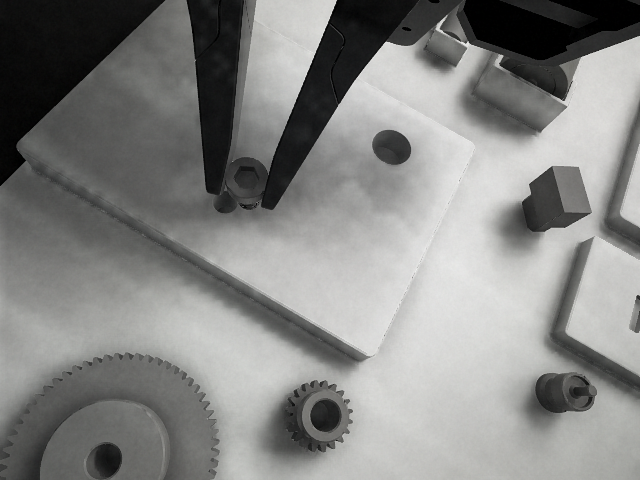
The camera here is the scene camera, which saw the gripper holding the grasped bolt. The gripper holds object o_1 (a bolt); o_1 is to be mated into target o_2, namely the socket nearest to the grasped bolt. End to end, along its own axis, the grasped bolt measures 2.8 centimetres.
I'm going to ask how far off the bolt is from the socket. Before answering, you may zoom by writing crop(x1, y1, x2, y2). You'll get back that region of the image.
crop(200, 120, 330, 250)
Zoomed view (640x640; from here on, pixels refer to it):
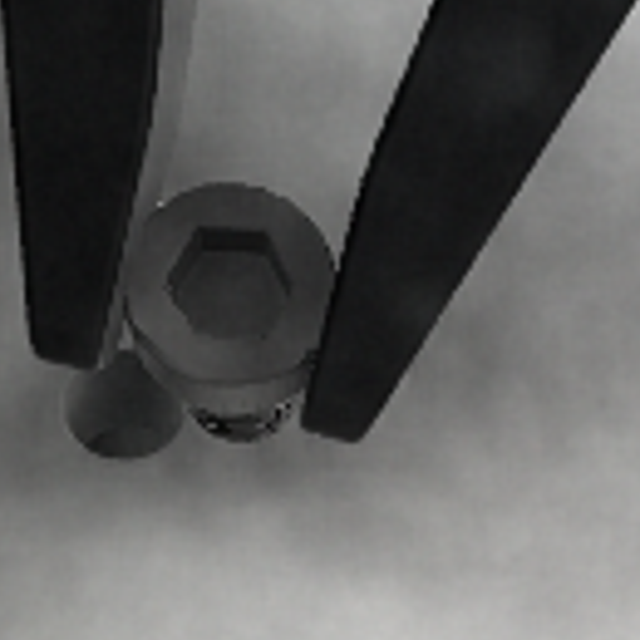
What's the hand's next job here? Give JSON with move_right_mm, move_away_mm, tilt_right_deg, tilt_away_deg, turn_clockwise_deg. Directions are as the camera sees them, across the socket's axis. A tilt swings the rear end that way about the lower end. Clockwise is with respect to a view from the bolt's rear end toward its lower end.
{"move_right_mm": -8.7, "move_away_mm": 3.3, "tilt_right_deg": 3, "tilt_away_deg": 13, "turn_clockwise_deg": 0}
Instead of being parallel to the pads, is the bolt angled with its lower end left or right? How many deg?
right, 3 degrees
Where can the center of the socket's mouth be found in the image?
(123, 403)
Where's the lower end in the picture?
(242, 389)
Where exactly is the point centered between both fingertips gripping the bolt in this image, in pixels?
(219, 403)
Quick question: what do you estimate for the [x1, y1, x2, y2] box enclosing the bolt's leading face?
[185, 334, 299, 444]
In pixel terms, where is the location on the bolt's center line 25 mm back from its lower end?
(231, 298)
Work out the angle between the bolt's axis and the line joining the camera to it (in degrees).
13 degrees
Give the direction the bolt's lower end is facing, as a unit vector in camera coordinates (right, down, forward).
[-0.13, 0.13, 0.98]
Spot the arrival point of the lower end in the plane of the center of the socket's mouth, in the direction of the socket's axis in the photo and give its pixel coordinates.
(240, 442)
